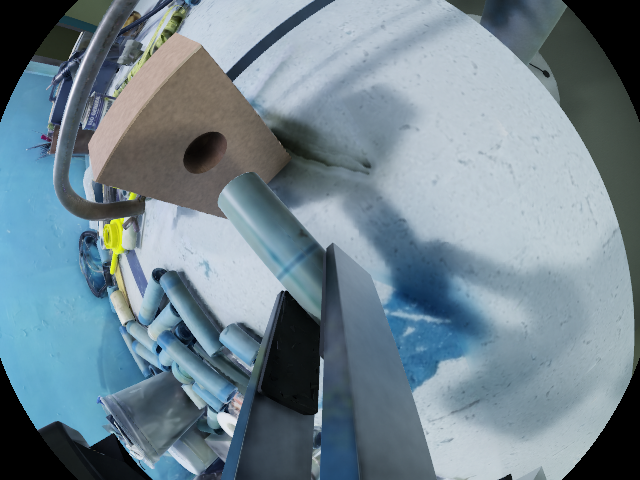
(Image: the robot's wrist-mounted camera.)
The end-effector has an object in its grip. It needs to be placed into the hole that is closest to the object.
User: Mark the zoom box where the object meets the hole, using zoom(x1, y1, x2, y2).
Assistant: zoom(160, 100, 390, 330)
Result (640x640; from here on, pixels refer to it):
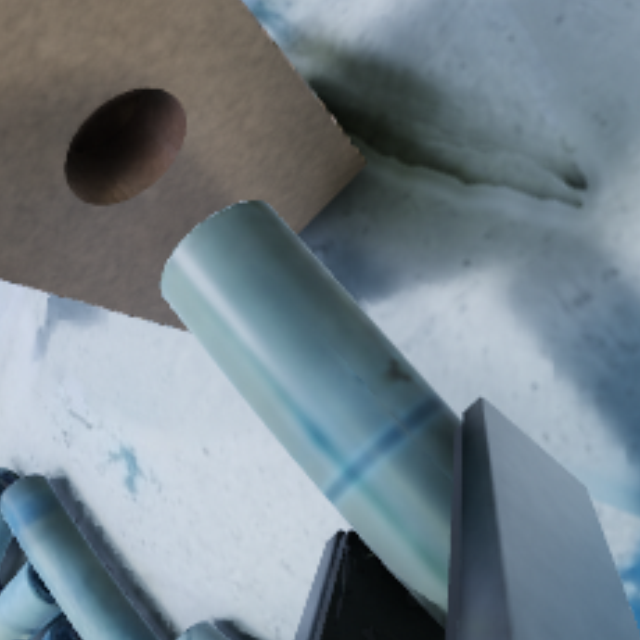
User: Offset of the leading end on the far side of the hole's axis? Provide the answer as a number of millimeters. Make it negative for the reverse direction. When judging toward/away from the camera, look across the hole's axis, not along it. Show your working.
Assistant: Leading end at [217, 251], hole at [127, 148]
Gap along the axis ≈ 25.0 mm
Pushed straight in, it lands at [148, 171]
Its miss has a component of 30.7 px away from the camera
Scale that way ≈ 3.52 px/mm
Offset = 30.7 / 3.52 = 8.7 mm
Answer: 8.7
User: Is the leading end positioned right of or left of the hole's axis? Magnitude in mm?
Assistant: right, 0.4 mm
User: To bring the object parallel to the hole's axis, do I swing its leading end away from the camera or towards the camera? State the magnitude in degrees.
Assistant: away, 6 degrees
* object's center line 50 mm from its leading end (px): [407, 474]
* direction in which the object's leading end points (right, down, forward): [-0.67, -0.74, 0.08]
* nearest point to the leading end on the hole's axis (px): [197, 231]
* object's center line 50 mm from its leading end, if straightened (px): [411, 467]
